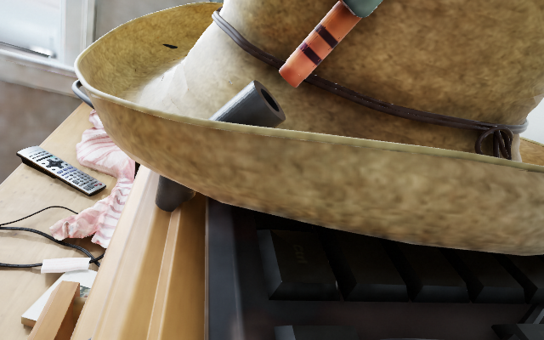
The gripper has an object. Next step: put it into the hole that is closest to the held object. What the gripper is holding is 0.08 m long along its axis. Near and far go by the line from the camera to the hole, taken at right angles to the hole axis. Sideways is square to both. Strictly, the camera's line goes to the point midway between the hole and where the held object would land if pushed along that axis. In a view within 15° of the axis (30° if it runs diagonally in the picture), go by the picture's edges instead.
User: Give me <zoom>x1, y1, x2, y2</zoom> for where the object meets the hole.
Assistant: <zoom>240, 0, 410, 170</zoom>
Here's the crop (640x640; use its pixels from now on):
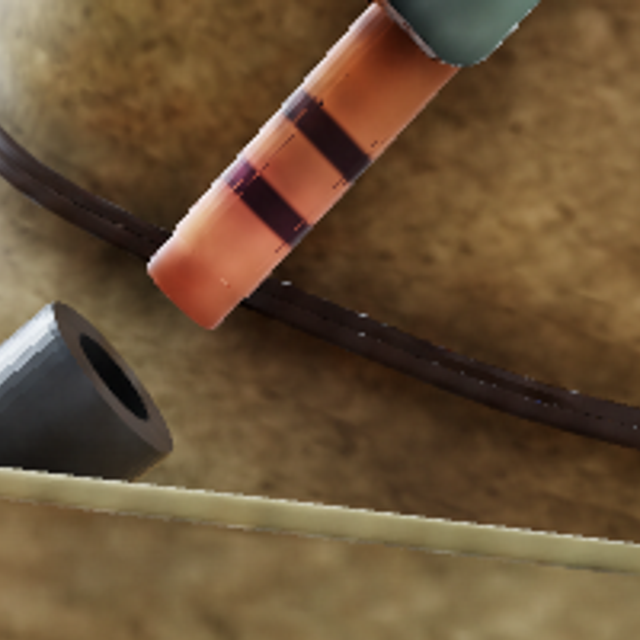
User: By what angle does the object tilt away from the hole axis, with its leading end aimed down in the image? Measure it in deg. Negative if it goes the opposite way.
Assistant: 8
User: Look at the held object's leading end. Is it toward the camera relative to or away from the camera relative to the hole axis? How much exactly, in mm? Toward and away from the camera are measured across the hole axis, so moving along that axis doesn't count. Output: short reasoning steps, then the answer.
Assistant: Leading end at [177, 300], hole at [114, 377]
Gap along the axis ≈ 8.2 mm
Pushed straight in, it lands at [102, 362]
Its miss has a component of 0.3 px toward the camera
Scale that way ≈ 2.5 px/mm
Offset = 0.3 / 2.5 = 0.1 mm
Answer: toward, 0.1 mm
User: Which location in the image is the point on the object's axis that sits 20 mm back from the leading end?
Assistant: [353, 105]
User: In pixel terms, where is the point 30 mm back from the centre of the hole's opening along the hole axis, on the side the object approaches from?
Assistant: [408, 136]
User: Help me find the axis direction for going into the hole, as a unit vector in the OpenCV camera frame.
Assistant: [-0.76, 0.56, 0.33]
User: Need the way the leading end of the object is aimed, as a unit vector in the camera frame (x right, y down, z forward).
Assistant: [-0.66, 0.65, 0.38]
